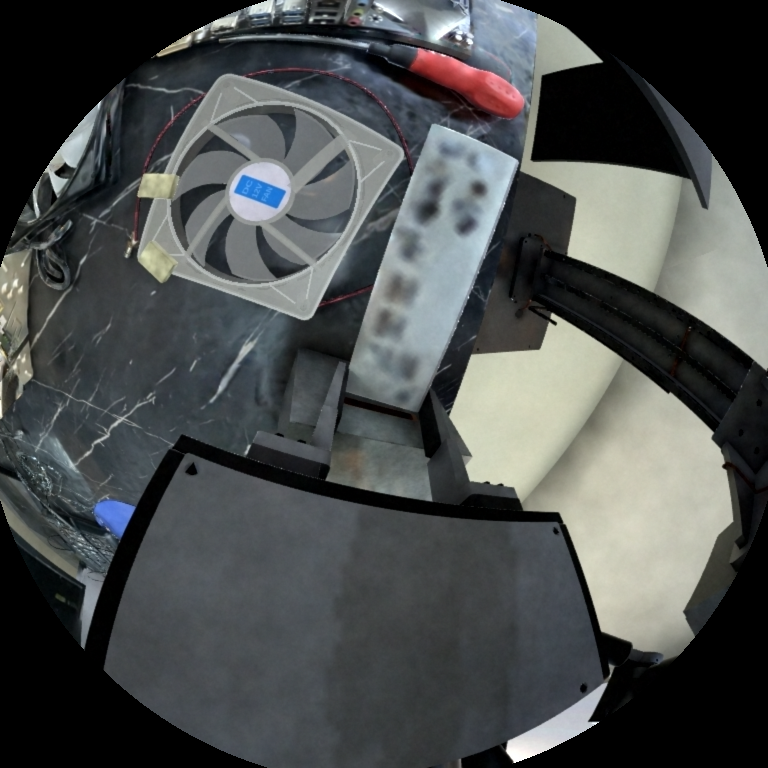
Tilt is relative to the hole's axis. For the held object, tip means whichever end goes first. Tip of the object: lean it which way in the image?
Left

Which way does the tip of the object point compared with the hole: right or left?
Right

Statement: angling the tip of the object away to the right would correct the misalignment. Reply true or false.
false

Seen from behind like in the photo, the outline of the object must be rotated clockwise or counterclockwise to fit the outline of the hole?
counterclockwise

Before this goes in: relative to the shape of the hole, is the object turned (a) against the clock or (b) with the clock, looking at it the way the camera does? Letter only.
b

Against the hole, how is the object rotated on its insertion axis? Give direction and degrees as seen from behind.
Clockwise 14.9°
